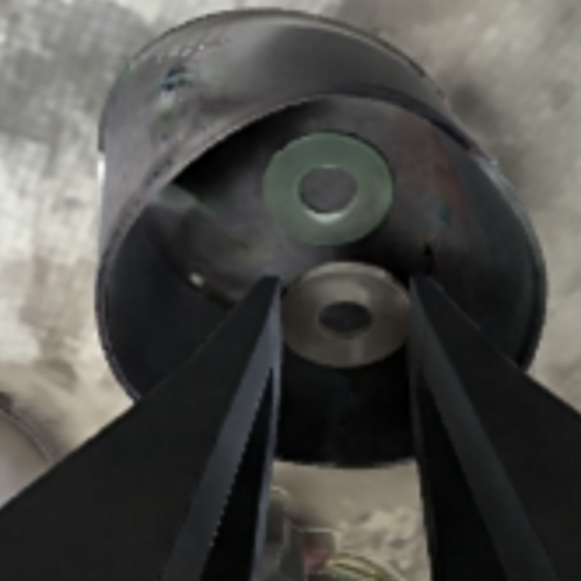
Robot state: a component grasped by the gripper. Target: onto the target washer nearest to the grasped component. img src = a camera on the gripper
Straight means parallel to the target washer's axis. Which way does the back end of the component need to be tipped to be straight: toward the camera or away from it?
The back end needs to be tipped toward the camera.

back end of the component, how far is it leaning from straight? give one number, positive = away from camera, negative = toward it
+5°

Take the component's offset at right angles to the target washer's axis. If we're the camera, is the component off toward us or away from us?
away from us

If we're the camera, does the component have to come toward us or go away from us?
toward us

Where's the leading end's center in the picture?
(344, 312)

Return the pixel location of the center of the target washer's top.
(329, 192)

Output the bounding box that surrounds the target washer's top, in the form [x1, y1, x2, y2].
[262, 132, 395, 246]

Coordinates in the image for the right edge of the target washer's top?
(395, 190)

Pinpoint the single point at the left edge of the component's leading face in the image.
(276, 313)

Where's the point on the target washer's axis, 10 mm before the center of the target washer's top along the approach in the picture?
(329, 221)

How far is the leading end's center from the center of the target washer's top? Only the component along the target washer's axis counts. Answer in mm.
23.5 mm

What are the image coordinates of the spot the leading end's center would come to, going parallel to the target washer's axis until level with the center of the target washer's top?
(341, 231)
